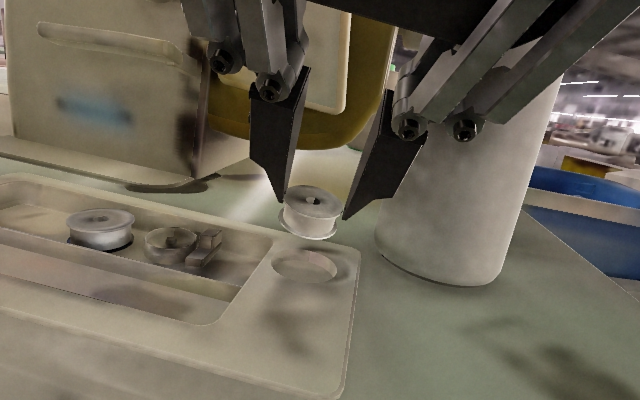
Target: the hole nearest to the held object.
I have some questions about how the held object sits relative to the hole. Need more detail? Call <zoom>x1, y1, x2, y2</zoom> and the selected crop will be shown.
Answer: <zoom>240, 170, 370, 300</zoom>
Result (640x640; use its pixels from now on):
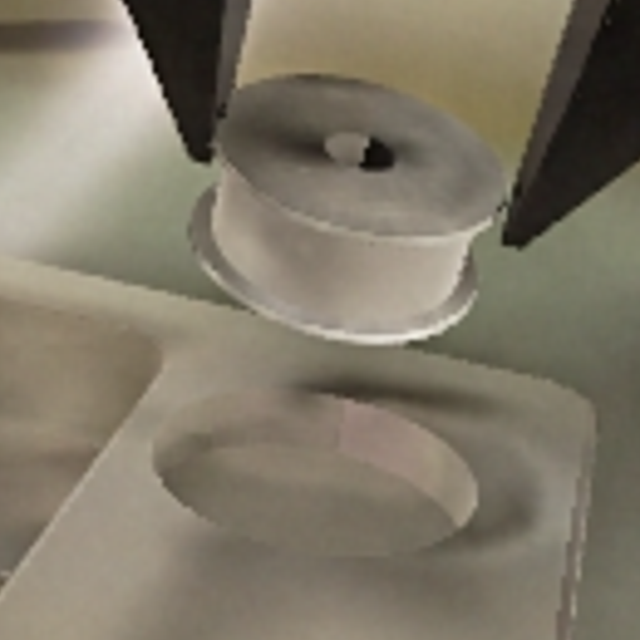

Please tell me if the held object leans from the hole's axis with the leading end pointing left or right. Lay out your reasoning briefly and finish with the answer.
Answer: Leading end at (333, 253)
10 mm back along its center line: (360, 157)
If it were straight, that would be at (352, 146)
The difference has a component of 9.7 px right
At about 11.77 px/mm, that's 9.7 / 11.77 = 0.8 mm
Its top leans asin(0.8 / 10) = 5° that way, so its leading end points left
=> left

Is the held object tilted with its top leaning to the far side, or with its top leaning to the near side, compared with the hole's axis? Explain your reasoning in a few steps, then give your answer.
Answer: If it were straight, the held object would be seen about 69° from end-on
It's seen about 57° from end-on
Its top leans 69 - 57 = 12° to the near side, so its leading end points to the far side
=> near side

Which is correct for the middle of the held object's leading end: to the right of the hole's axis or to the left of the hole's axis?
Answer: left

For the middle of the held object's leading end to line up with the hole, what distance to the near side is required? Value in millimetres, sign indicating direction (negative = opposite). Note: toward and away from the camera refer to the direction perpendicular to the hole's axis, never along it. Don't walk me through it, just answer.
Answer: +11.8

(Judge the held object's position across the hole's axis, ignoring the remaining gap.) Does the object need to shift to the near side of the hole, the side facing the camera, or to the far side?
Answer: near
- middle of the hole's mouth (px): (314, 466)
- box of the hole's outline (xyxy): [149, 389, 477, 556]
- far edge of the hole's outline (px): (326, 393)
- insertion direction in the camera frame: [-0.17, 0.94, 0.30]
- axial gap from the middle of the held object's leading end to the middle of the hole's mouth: 14.4 mm
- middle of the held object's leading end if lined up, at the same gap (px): (342, 309)
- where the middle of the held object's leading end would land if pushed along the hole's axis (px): (308, 401)
